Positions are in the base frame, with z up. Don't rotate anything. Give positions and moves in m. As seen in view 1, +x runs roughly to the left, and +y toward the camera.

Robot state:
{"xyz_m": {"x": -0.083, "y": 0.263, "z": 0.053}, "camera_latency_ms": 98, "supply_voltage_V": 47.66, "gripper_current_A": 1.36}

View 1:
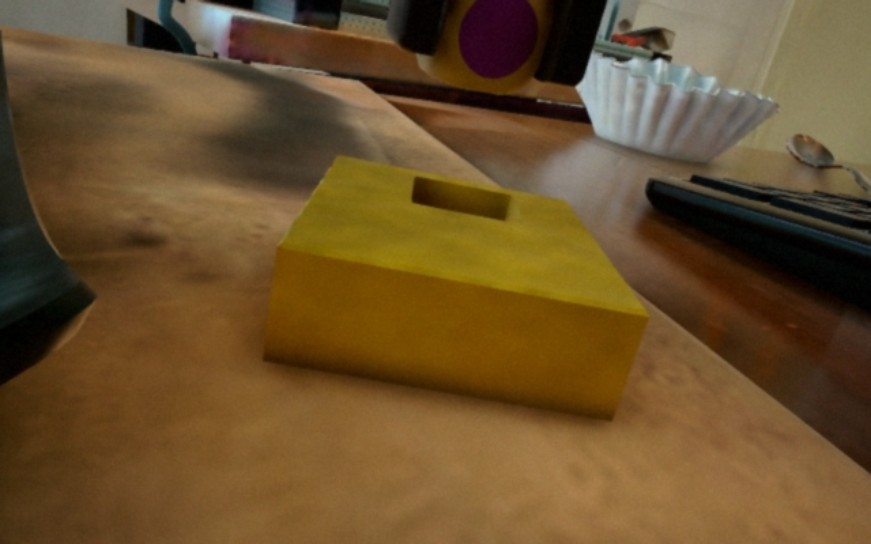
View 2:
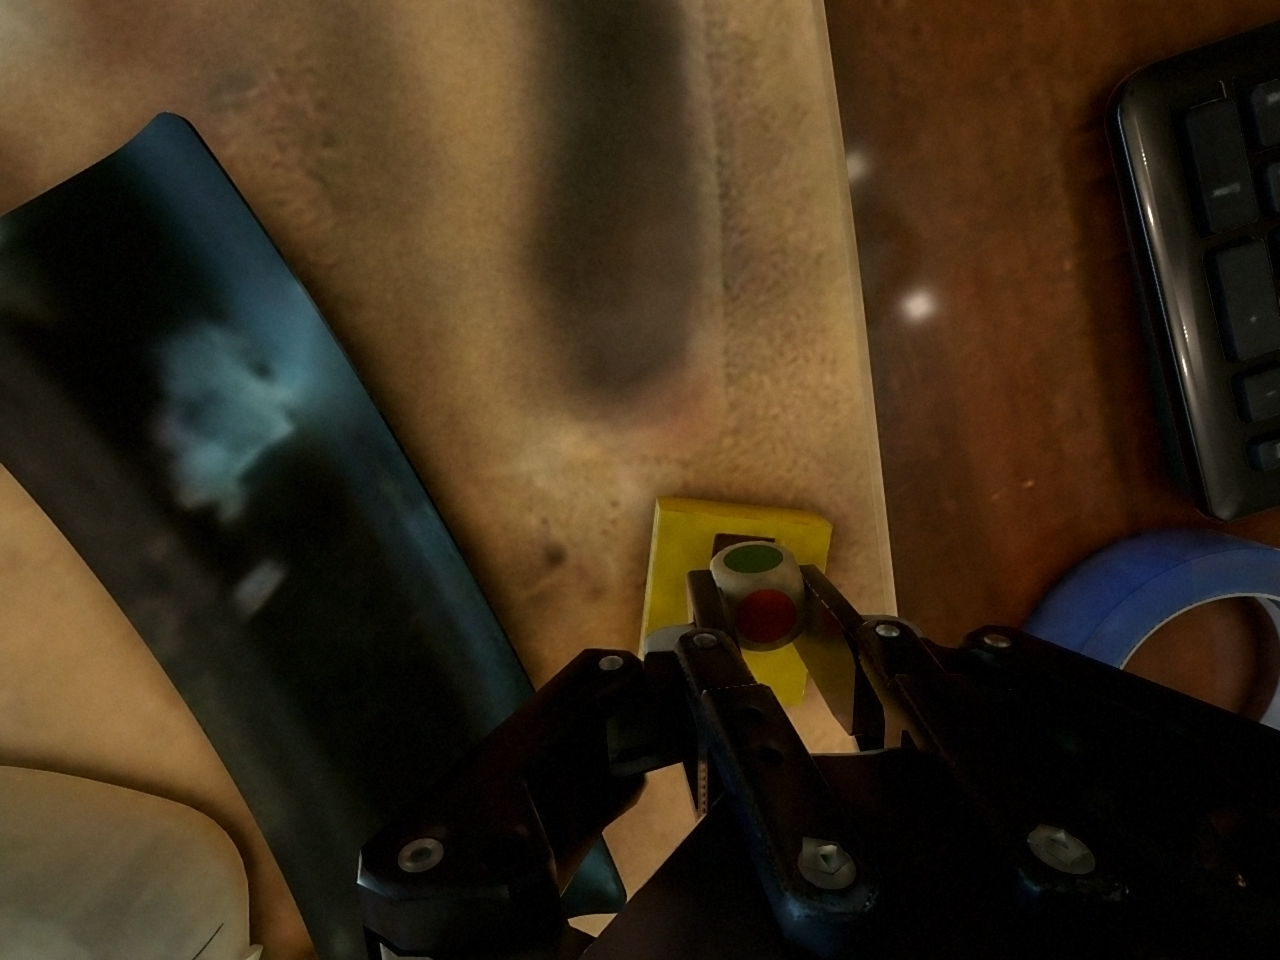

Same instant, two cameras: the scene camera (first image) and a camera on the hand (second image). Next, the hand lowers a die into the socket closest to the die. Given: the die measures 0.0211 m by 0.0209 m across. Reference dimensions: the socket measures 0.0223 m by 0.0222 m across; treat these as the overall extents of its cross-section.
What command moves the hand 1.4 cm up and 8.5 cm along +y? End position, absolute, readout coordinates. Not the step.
{"x": -0.083, "y": 0.348, "z": 0.067}
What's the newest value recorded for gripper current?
1.36 A
